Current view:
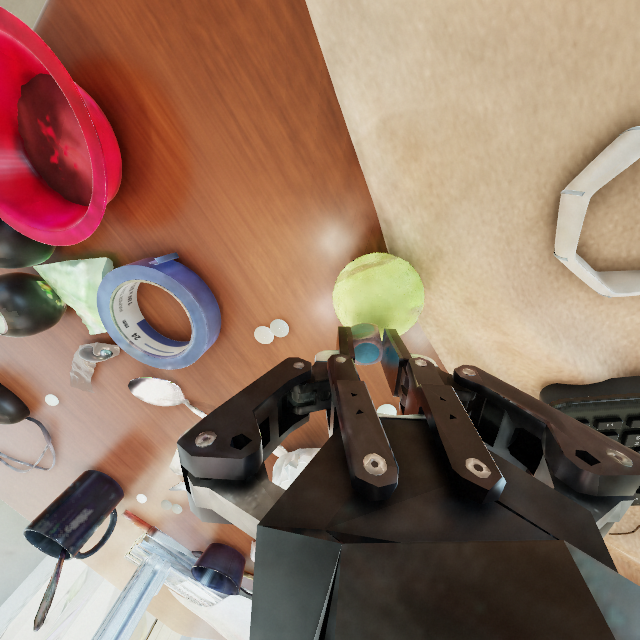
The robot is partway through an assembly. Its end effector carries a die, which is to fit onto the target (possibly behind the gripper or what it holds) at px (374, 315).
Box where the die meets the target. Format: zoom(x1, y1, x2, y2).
zoom(310, 280, 410, 380)
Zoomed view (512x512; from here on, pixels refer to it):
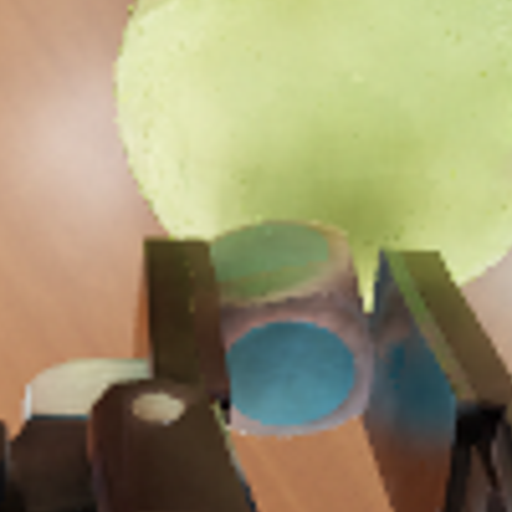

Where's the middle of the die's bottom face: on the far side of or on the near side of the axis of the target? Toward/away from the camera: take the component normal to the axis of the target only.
Far side

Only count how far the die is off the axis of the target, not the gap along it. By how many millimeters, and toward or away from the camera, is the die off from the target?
12.5 mm away from the camera.

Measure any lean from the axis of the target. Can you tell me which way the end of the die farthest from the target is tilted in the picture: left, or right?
Right

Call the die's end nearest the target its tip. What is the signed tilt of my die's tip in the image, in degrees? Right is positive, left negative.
-11°

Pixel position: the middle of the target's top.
(332, 180)

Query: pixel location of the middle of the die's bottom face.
(272, 283)

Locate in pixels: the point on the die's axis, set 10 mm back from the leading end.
(281, 322)

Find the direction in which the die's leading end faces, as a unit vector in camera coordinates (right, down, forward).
[0.03, -0.41, 0.91]

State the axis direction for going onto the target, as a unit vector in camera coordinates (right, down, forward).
[0.22, -0.44, 0.87]

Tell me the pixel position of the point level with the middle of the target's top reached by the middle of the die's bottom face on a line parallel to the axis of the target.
(276, 261)

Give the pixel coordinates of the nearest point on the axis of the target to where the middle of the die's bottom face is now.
(329, 200)
